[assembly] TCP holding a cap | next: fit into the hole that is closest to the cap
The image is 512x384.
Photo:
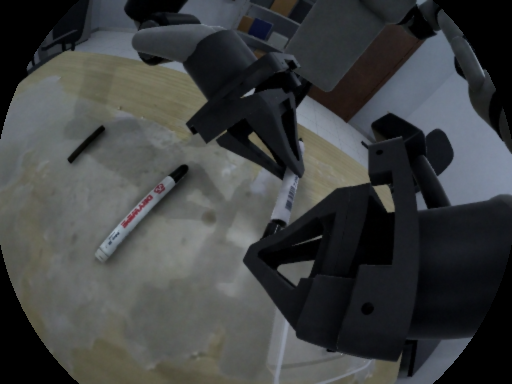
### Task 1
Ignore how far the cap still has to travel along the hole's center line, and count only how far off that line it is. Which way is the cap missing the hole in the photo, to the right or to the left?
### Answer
It's missing it to the left.
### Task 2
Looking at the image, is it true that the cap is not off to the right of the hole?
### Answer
Yes
